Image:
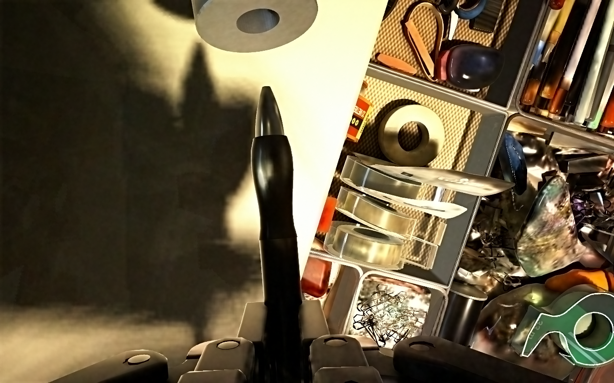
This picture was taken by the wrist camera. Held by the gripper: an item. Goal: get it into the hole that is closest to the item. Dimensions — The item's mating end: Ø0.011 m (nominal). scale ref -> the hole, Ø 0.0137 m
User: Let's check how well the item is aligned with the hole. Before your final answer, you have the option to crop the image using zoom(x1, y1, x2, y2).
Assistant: zoom(160, 0, 460, 300)
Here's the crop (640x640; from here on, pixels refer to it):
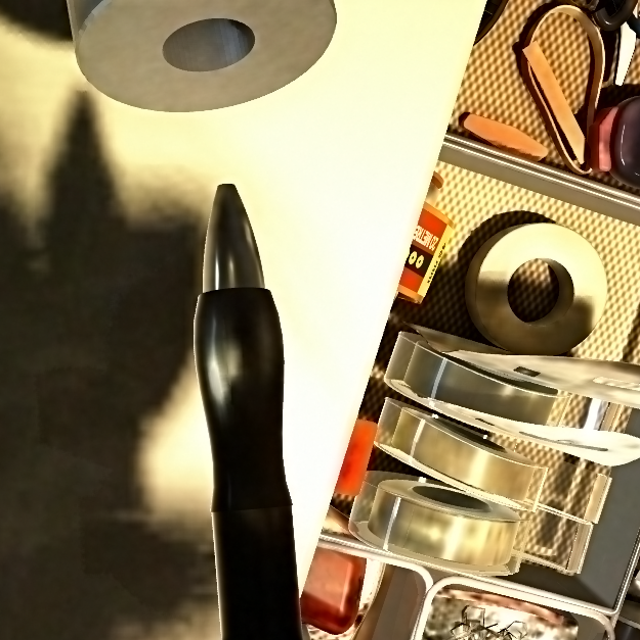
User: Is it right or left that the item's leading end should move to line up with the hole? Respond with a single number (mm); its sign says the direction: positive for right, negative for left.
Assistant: 1.4
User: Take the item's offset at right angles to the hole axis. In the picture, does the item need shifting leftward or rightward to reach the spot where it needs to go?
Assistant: It needs shifting rightward.
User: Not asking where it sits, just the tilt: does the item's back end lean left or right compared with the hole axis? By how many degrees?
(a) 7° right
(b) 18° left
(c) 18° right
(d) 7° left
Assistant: d
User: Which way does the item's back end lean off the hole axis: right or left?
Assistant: left
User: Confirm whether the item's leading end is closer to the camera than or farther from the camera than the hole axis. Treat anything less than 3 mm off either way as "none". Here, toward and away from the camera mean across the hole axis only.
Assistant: farther
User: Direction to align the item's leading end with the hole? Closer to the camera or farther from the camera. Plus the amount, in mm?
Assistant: closer, 6.1 mm
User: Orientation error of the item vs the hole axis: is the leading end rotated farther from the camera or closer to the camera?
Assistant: closer
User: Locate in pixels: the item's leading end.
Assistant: [226, 183]
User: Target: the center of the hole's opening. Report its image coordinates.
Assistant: [208, 46]
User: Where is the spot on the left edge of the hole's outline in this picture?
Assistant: [162, 54]
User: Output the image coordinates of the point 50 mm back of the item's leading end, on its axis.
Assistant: [250, 521]
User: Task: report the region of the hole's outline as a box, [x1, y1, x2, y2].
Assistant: [162, 18, 254, 71]
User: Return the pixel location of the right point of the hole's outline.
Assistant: [255, 37]
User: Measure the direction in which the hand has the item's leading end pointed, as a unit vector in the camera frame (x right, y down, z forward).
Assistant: [-0.08, -0.99, 0.07]
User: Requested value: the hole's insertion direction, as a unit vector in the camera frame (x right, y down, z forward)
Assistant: [-0.19, -0.96, 0.22]
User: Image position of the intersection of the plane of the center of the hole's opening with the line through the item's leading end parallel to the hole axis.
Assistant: [204, 69]
